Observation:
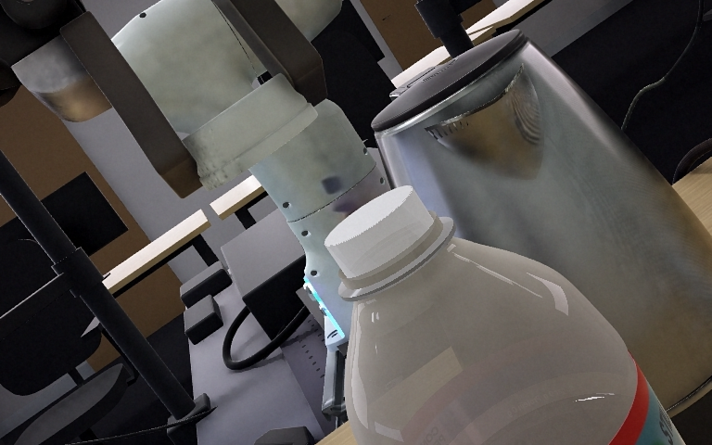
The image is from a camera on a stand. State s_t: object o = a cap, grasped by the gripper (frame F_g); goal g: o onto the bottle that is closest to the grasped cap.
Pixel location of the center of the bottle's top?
(367, 214)
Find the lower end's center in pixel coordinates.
(263, 152)
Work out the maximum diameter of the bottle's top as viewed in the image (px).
103 px
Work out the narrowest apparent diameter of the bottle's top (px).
21 px
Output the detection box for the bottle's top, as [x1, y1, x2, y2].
[324, 184, 412, 245]
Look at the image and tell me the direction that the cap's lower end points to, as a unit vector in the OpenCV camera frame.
[0.55, 0.80, 0.22]
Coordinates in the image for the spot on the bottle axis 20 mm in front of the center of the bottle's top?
(315, 135)
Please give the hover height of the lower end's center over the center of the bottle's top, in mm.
23 mm
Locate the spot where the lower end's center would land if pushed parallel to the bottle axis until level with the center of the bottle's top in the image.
(323, 240)
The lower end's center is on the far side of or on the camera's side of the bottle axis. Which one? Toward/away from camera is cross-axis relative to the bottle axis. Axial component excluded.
far side
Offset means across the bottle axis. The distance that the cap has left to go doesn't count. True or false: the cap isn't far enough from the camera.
False
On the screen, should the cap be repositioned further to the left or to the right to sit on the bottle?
It should be repositioned further to the right.
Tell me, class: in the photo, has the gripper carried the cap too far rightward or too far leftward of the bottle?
It has carried it too far leftward.
